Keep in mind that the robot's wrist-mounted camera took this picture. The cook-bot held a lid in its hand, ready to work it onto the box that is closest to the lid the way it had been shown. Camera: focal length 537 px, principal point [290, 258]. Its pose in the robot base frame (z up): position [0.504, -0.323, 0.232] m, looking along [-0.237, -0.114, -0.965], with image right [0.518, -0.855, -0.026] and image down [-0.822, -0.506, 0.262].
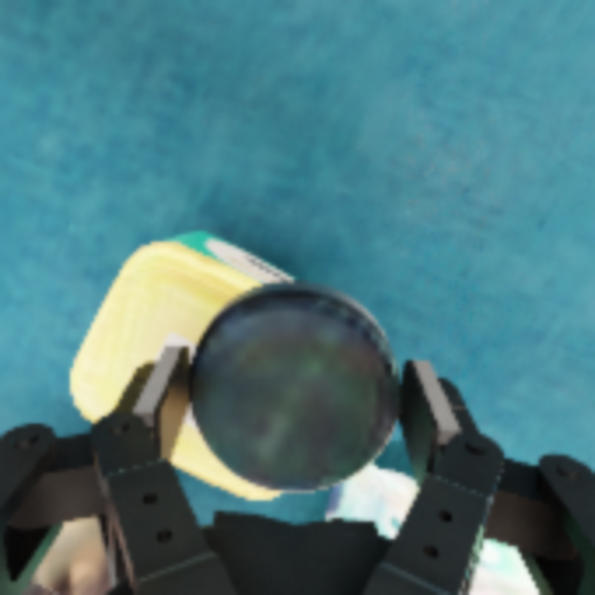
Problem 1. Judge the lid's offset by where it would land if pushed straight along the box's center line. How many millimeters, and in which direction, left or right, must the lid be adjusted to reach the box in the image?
25.9 mm, left

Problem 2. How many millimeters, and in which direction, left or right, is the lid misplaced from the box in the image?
25.9 mm, right

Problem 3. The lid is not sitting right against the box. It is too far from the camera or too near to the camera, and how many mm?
Too near to the camera, by 10.7 mm.

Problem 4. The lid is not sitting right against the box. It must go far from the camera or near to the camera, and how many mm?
Far from the camera, by 10.7 mm.

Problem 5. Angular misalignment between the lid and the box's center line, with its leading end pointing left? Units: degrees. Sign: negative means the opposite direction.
0.4

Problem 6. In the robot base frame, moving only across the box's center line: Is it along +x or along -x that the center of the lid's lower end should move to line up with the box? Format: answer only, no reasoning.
-x

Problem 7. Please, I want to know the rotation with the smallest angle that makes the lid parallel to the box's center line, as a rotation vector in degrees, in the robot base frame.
[0, -1, 0]

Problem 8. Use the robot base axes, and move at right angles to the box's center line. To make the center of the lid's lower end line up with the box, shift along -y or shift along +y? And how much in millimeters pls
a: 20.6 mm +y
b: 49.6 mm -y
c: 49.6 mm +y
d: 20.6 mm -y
a

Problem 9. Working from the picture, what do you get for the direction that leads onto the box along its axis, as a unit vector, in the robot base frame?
[0.00, 0.00, -1.00]
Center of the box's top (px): [210, 390]
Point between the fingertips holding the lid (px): [295, 380]
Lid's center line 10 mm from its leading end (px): [292, 394]
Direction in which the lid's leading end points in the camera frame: [0.02, -0.24, 0.97]
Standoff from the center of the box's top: 2.0 mm
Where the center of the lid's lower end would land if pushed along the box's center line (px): [293, 376]
